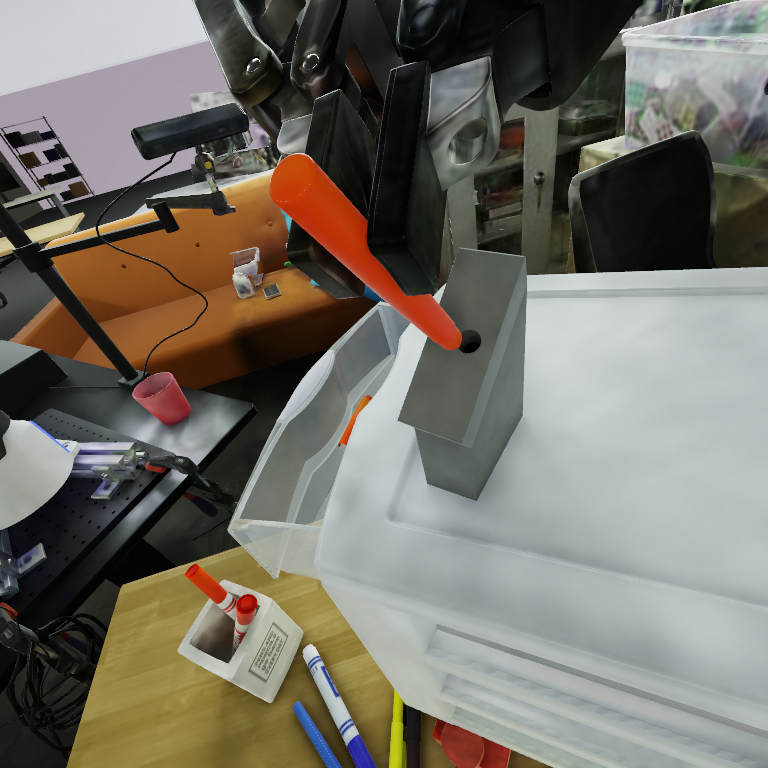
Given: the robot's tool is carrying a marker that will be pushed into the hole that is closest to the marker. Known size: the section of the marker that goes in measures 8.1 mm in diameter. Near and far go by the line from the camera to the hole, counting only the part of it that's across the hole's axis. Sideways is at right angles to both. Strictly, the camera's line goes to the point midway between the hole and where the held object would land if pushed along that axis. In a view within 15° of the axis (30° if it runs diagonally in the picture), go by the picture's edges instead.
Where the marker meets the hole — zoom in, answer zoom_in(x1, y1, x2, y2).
zoom_in(410, 290, 510, 390)
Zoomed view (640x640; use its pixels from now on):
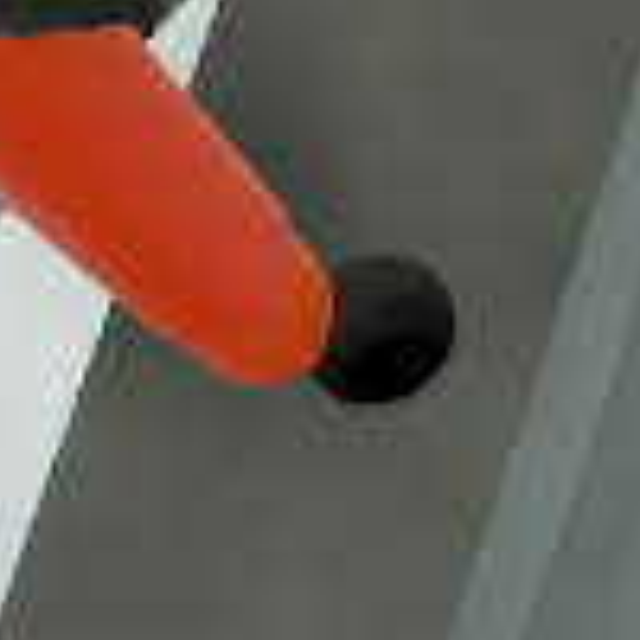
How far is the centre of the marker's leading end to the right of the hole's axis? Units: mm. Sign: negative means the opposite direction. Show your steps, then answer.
Leading end at (304, 356), hole at (374, 328)
Gap along the axis ≈ 1.2 mm
Pushed straight in, it lands at (308, 362)
Its miss has a component of 74.2 px to the left
Scale that way ≈ 17.51 px/mm
Offset = 74.2 / 17.51 = 4.2 mm
Answer: -4.2
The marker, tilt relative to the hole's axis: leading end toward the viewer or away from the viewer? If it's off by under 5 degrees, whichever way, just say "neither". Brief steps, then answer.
Leading end at (304, 356)
30 mm back along its center line: (145, 196)
If it were straight, that would be at (184, 156)
The difference has a component of 14.2 px toward the viewer
At about 18.91 px/mm, that's 14.2 / 18.91 = 0.8 mm
Its tail end leans asin(0.8 / 30) = 2° that way, so its leading end points away from the viewer
Answer: neither
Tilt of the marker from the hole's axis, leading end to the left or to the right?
right
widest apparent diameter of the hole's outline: 162 px
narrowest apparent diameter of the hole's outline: 146 px
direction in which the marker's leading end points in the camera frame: [0.42, 0.16, 0.89]
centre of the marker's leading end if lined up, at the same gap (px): (371, 321)
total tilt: 5 degrees
